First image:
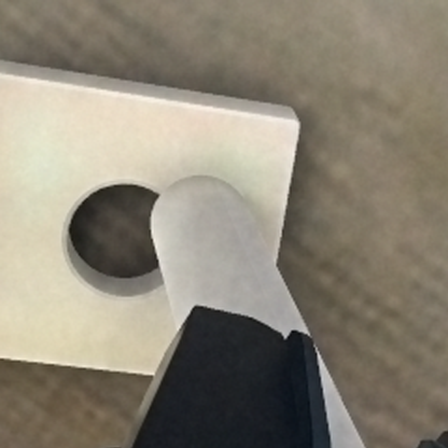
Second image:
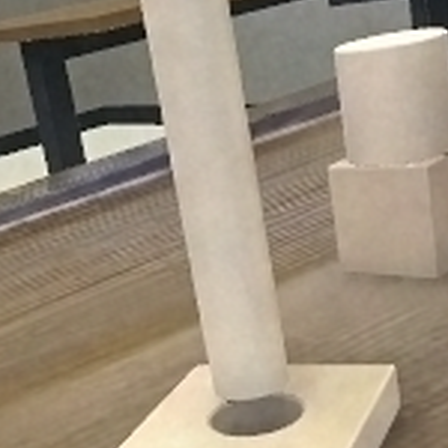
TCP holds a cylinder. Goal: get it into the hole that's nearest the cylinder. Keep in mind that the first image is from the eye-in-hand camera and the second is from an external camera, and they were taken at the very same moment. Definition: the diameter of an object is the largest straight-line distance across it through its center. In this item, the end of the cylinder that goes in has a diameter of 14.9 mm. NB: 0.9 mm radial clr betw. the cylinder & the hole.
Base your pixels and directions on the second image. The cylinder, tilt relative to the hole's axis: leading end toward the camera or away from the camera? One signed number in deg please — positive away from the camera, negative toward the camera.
-1
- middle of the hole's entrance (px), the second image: (256, 413)
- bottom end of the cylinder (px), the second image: (251, 385)
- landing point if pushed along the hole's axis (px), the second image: (252, 389)
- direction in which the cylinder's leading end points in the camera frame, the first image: [-0.18, -0.39, 0.90]
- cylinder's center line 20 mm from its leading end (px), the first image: (212, 262)
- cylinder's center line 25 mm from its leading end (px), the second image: (230, 262)
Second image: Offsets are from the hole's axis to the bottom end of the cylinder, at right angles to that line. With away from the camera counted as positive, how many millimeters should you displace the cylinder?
-11.4 mm
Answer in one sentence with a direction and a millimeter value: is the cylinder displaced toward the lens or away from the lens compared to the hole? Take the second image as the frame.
It is displaced 11.4 mm away from the lens.
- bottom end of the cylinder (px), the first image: (200, 223)
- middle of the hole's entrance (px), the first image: (126, 241)
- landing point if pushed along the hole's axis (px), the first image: (200, 221)
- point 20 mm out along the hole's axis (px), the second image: (239, 312)
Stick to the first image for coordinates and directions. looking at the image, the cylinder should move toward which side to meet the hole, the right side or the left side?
the left side
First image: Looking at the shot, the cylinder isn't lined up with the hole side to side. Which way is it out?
Right
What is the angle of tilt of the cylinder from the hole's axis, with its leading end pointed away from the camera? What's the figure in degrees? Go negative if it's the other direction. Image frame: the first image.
1
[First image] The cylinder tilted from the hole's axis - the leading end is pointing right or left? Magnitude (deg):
1° left
